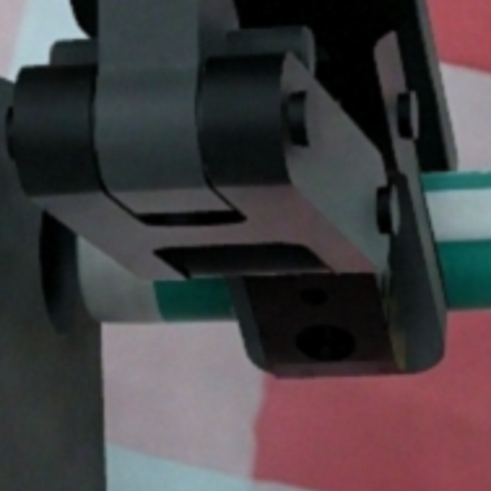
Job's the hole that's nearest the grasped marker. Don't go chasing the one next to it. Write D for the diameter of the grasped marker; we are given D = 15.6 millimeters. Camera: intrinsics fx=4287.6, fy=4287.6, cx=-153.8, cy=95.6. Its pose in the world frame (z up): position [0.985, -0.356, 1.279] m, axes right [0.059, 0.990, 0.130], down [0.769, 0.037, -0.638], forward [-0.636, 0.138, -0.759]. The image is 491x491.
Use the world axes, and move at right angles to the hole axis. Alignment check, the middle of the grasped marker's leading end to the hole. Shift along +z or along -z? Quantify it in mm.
+z, 3.0 mm
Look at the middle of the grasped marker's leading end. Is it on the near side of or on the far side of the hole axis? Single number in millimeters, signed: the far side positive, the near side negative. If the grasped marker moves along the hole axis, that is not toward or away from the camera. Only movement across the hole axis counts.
4.6
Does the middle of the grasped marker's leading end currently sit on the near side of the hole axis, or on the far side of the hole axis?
Far side
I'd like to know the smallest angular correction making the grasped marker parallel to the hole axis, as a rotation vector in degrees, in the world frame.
[2, 0, -1]
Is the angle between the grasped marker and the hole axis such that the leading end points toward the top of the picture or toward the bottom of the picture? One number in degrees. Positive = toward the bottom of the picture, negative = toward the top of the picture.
-0.5
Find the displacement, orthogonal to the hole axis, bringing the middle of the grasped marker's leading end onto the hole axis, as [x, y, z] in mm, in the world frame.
[2.8, -2.0, 3.0]
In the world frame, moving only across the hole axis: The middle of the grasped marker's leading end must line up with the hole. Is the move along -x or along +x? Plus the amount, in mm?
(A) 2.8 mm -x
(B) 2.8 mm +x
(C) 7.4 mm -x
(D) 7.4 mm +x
B
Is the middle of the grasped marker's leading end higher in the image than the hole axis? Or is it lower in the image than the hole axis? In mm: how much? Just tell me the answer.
Higher, 0.3 mm
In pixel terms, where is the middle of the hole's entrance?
(59, 263)
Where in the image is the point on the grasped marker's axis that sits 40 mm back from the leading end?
(439, 243)
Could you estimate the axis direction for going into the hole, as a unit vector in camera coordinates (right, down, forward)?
[-0.95, 0.07, 0.30]
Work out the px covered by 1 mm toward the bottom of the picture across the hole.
8.9
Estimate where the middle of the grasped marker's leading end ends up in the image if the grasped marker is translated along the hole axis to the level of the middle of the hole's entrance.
(69, 260)
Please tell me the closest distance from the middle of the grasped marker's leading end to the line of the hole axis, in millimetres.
4.6 mm
